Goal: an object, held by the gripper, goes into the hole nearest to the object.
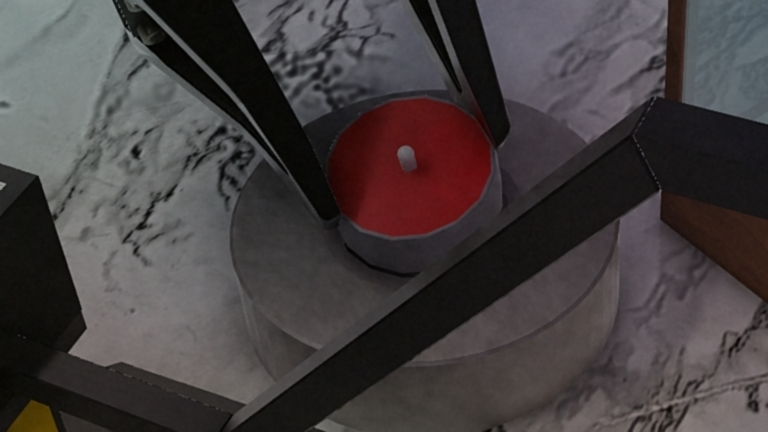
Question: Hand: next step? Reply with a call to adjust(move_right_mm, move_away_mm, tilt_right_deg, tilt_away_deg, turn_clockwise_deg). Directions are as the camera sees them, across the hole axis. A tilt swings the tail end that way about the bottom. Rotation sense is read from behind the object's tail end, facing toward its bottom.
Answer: adjust(0.7, 1.6, 5, 12, 0)
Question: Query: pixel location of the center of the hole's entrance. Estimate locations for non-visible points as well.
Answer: (422, 214)
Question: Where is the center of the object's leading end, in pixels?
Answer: (418, 200)
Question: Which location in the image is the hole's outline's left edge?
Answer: (336, 223)
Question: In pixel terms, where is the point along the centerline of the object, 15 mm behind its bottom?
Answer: (408, 163)
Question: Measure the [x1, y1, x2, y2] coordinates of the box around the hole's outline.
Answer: [337, 156, 508, 277]
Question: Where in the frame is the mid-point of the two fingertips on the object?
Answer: (418, 183)
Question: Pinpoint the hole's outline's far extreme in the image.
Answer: (416, 156)
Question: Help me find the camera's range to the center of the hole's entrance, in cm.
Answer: 38.0 cm
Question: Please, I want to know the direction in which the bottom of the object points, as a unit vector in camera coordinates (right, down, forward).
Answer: [0.16, 0.53, 0.83]
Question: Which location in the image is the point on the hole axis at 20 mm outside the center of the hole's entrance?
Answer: (416, 150)
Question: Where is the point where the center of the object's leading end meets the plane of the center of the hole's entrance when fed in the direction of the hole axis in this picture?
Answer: (420, 220)
